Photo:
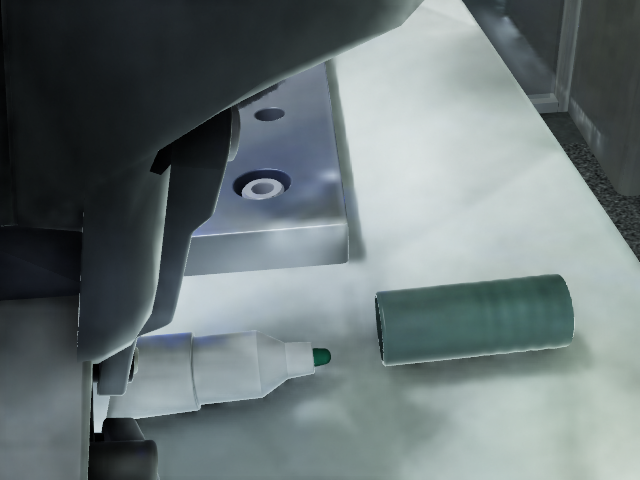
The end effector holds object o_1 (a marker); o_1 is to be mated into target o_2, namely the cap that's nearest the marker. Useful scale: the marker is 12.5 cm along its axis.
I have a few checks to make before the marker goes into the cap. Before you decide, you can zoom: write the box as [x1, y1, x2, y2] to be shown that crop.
[210, 210, 440, 440]
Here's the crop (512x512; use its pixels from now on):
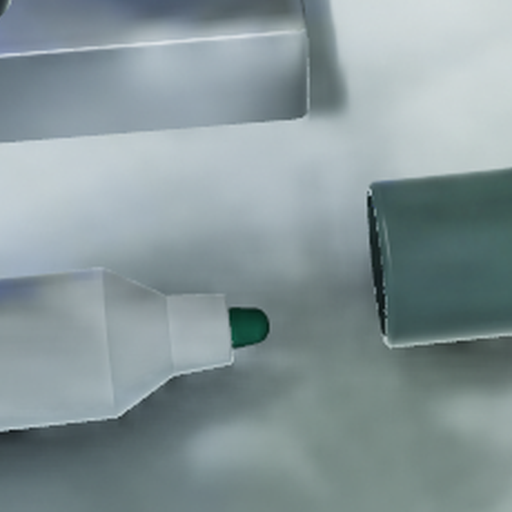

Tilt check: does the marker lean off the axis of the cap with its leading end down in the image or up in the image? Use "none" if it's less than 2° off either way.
none

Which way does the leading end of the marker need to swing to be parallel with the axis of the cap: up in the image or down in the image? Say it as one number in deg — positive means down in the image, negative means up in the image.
0

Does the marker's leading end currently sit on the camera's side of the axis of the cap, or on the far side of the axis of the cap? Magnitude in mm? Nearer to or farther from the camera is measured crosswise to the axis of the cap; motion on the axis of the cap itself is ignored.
Unclear from this view: somewhere between 10 mm to the camera's side and 5 mm to the far side. I'd look again from closer, or from another side.

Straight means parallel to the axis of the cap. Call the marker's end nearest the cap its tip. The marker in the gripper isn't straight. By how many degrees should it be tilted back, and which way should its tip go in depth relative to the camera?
3°, tip toward the camera

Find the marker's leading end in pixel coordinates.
[268, 324]

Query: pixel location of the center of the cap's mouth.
[376, 264]

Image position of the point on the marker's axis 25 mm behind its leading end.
[21, 351]

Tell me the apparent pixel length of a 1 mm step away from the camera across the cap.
0.7

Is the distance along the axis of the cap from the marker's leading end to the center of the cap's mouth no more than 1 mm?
No

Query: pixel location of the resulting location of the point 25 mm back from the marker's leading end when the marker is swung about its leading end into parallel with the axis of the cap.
[22, 349]

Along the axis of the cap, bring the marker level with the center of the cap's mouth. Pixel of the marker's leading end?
[383, 312]
